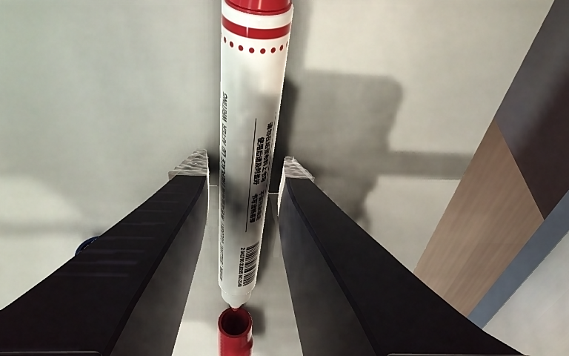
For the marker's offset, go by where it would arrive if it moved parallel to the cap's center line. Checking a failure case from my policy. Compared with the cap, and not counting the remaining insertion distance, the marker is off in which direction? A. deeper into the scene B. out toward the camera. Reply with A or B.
A
